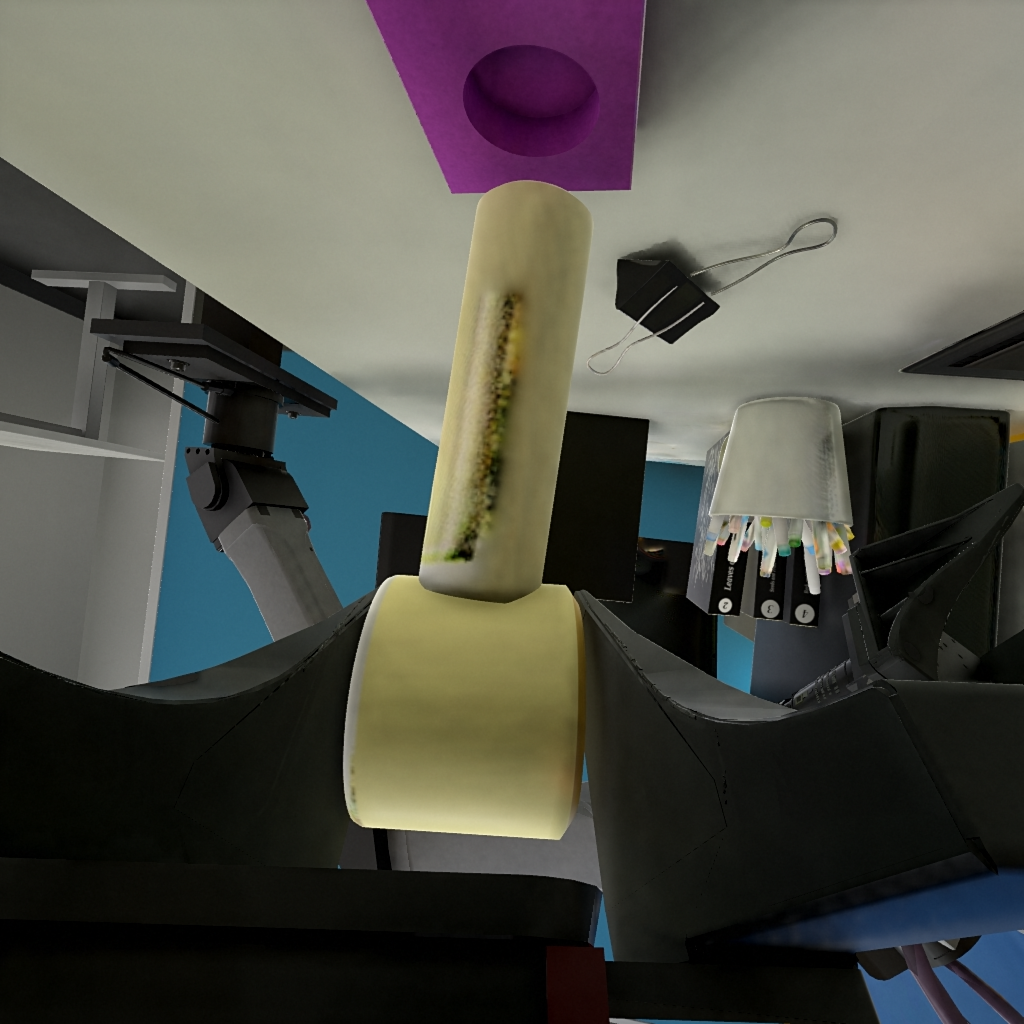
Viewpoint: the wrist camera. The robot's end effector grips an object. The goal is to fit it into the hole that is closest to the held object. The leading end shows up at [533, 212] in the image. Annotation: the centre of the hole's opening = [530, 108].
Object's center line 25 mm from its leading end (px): [523, 306]
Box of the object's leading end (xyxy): [478, 175, 588, 243]
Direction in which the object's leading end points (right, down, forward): [0.10, -0.99, 0.03]
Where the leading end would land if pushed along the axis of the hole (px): [542, 122]
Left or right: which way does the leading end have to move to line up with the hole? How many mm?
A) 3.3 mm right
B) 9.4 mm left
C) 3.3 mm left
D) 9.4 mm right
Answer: C
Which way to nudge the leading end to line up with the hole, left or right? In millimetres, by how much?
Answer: 3.3 mm left
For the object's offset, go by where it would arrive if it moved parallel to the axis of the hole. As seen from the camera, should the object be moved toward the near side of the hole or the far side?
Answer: near
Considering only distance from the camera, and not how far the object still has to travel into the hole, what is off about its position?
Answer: It is too far from the camera
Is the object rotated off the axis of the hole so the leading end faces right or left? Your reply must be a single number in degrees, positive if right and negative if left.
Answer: 0.3
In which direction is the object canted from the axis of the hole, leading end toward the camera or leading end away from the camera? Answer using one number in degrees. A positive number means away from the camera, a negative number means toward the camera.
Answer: -0.1
